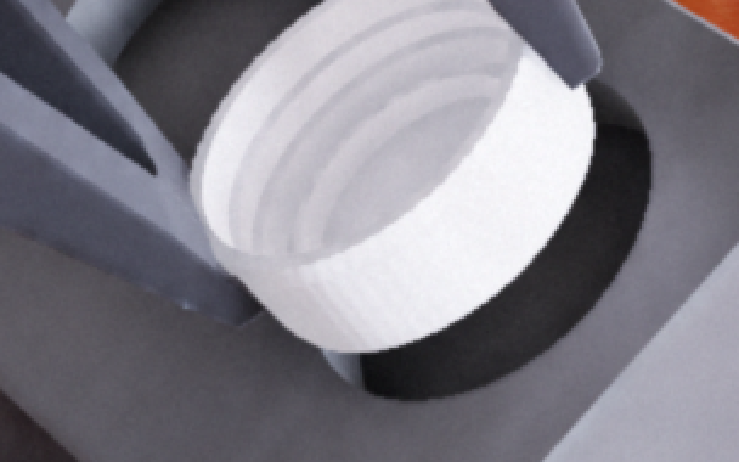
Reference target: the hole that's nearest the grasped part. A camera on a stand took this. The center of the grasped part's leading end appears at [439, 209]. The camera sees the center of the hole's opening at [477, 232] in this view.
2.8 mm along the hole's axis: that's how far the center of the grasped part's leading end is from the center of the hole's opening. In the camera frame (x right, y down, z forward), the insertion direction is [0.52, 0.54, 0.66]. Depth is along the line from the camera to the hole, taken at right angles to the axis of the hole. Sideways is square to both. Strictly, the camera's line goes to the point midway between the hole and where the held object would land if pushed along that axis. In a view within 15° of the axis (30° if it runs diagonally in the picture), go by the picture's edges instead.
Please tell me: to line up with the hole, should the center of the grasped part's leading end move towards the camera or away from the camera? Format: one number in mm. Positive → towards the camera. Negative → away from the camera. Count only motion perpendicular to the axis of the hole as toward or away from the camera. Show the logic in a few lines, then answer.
Leading end at [439, 209], hole at [477, 232]
Gap along the axis ≈ 2.8 mm
Pushed straight in, it lands at [456, 227]
Its miss has a component of 18.0 px away from the camera
Scale that way ≈ 7.44 px/mm
Offset = 18.0 / 7.44 = 2.4 mm
Answer: 2.4
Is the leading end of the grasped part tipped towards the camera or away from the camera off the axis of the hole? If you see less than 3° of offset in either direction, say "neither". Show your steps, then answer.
If it were straight, the grasped part would be seen about 50° from end-on
It's seen about 56° from end-on
Its back end leans 56 - 50 = 6° away from the camera, so its leading end points towards the camera
Answer: towards
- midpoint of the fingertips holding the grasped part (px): [402, 162]
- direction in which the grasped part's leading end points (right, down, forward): [0.55, 0.61, 0.58]
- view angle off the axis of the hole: 49°
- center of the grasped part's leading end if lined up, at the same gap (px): [461, 214]
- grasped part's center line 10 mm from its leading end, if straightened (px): [379, 144]
